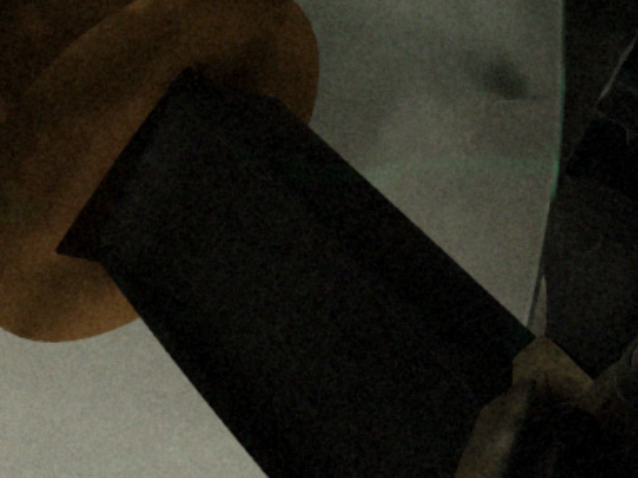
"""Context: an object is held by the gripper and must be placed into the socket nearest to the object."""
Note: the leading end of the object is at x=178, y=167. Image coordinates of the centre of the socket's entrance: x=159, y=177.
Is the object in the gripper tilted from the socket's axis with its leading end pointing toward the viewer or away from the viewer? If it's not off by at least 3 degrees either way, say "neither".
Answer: Away
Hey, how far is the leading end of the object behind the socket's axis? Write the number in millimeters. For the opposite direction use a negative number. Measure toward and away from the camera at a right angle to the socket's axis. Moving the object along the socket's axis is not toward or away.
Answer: 0.1
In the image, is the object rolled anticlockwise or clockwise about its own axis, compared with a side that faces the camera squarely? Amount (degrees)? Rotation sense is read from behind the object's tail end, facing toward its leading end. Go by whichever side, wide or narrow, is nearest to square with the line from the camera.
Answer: Anticlockwise, 29 degrees
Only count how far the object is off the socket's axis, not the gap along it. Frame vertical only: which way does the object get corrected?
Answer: Toward the bottom
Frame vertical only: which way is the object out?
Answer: Toward the top
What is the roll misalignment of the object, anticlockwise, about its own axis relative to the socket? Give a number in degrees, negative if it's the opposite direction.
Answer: 15
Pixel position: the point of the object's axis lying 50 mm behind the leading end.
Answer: x=304, y=305
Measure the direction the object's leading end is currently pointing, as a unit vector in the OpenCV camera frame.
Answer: [-0.69, -0.65, 0.31]
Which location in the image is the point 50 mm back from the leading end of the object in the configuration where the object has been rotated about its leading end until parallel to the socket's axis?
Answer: x=319, y=303
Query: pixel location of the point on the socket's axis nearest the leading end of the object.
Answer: x=164, y=182
